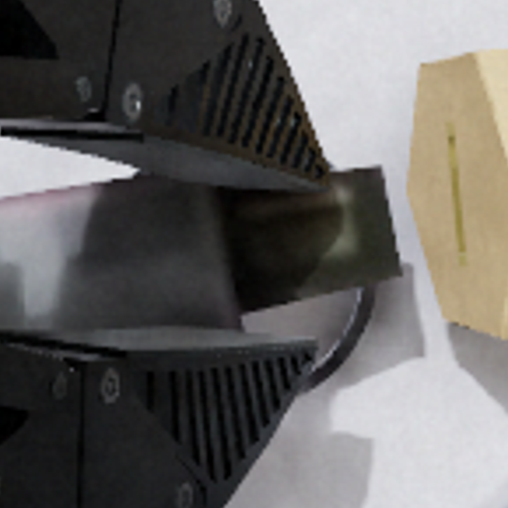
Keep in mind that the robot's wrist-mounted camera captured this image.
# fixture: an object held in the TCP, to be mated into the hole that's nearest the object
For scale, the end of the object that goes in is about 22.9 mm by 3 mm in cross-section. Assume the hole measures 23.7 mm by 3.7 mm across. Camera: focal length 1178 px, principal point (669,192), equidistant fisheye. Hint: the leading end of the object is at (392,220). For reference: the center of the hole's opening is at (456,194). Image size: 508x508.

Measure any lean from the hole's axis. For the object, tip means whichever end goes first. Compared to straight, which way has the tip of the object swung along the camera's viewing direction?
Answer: Away from the camera
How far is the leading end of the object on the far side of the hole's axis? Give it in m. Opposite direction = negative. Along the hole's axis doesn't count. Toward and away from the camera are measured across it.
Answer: 0.002
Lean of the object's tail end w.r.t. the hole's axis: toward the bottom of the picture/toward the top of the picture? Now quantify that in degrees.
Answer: down, 3.5 deg
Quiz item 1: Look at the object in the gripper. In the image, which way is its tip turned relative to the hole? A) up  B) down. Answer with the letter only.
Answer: A
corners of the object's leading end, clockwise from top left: (382,163), (388,164), (403,276), (397,274)
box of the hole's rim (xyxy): [447, 135, 465, 253]
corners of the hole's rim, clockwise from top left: (447,136), (454,135), (465,253), (458,252)
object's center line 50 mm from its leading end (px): (150,267)
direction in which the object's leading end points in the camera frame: [0.77, -0.16, 0.62]
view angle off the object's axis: 65.4 deg
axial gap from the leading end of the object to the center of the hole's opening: 0.013 m
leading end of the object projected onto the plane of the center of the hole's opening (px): (455,212)
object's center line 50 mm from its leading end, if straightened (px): (142,251)
